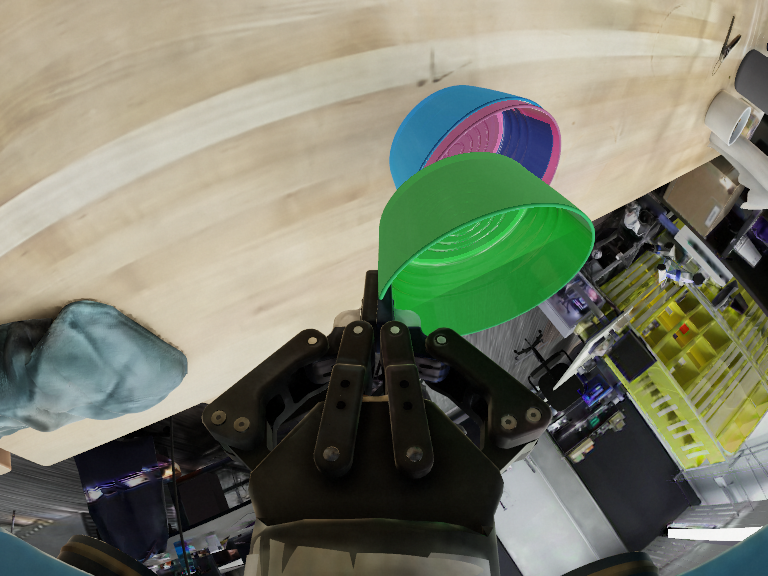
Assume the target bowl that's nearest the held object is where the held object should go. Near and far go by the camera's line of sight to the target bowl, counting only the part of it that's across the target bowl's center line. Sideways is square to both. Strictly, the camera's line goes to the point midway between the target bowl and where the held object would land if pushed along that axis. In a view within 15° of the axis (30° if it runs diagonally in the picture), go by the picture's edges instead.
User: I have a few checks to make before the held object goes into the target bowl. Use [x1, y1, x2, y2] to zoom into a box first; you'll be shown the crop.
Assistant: [250, 0, 660, 410]
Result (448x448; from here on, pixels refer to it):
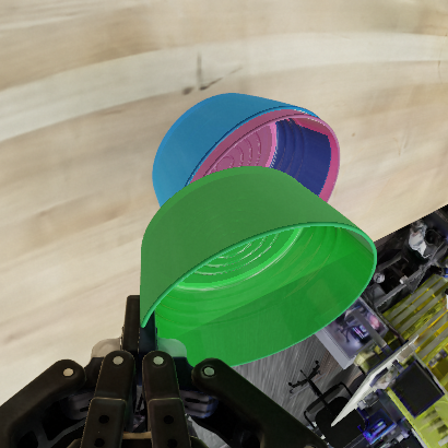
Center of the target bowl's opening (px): (268, 205)
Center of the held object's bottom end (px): (227, 233)
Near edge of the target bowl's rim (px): (224, 155)
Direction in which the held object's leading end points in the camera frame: [-0.24, -0.83, 0.50]
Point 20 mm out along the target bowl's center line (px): (290, 226)
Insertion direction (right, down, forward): [-0.46, -0.72, 0.53]
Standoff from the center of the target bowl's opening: 11.9 mm
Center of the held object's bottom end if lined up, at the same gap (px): (281, 218)
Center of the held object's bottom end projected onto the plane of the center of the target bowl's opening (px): (215, 219)
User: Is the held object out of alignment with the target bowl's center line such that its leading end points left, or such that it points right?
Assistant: Right
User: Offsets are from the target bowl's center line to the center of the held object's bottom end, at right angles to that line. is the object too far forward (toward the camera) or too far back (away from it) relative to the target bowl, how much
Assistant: too far forward, 27.4 mm
